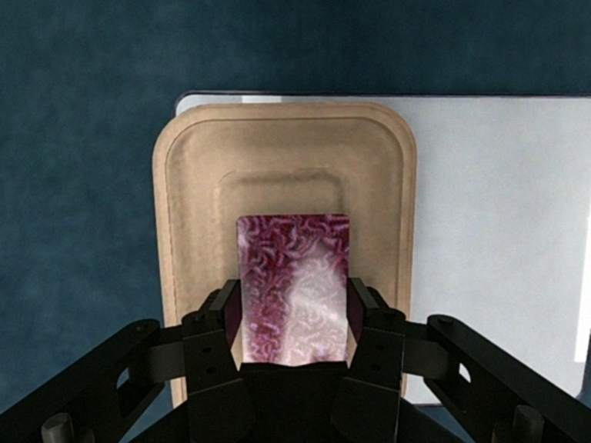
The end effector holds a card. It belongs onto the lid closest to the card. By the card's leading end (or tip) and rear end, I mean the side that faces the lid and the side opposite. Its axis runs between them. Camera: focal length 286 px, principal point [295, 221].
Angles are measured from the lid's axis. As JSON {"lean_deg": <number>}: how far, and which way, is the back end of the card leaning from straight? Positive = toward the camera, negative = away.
{"lean_deg": -2}
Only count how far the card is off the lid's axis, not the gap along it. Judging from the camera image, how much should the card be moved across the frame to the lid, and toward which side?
6.2 mm toward the left
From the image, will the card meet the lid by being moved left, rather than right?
Yes
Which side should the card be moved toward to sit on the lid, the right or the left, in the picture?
left
